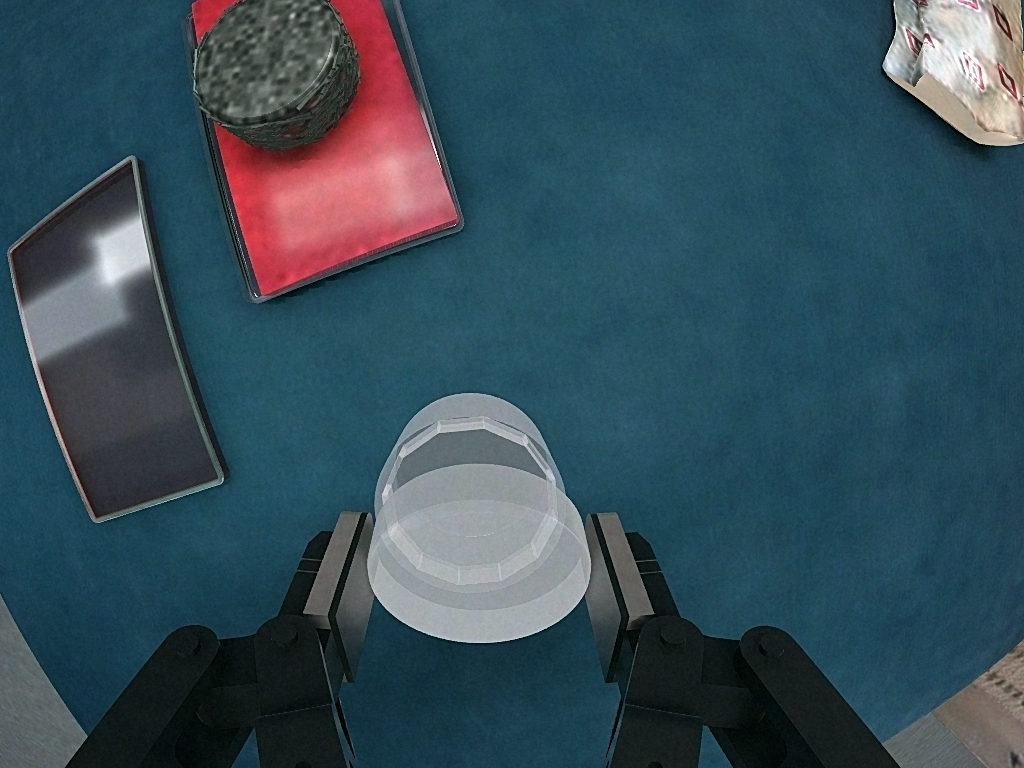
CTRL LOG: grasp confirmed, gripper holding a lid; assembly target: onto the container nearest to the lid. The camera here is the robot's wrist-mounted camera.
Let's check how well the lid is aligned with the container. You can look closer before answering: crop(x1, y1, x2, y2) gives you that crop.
crop(300, 370, 650, 720)
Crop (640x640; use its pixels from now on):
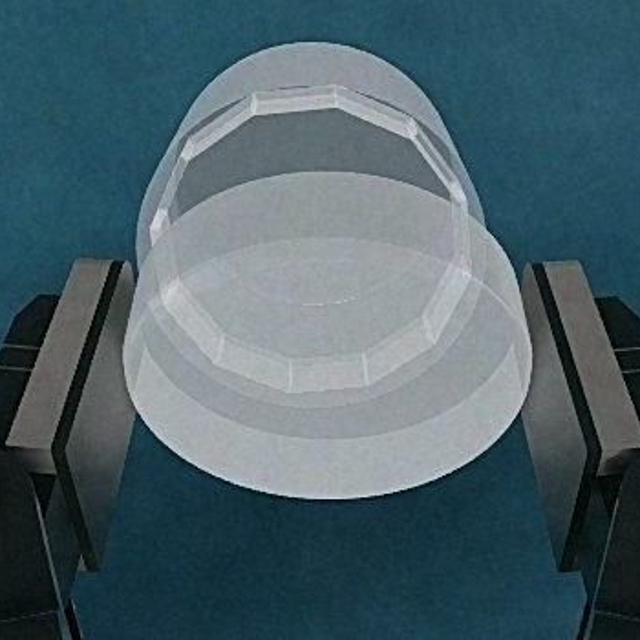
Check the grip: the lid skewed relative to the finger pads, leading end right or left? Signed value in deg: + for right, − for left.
0
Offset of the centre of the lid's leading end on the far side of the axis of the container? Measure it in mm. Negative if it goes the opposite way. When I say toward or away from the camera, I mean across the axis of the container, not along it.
7.0
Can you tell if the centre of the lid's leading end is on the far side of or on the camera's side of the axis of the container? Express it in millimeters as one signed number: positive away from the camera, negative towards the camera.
7.0
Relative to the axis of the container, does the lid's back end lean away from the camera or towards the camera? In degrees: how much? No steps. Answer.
19 degrees away
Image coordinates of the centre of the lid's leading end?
[327, 324]
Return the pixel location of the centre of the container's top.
[310, 254]
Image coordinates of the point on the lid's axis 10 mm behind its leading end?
[327, 377]
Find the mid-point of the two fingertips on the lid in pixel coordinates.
[328, 331]
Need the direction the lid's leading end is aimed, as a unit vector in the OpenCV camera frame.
[-0.05, -0.47, 0.88]
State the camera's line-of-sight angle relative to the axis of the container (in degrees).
23
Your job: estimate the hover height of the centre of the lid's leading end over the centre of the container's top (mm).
8.9
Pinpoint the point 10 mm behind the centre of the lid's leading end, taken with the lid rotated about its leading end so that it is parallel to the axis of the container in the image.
[328, 358]
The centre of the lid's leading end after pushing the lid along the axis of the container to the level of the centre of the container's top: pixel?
[327, 297]
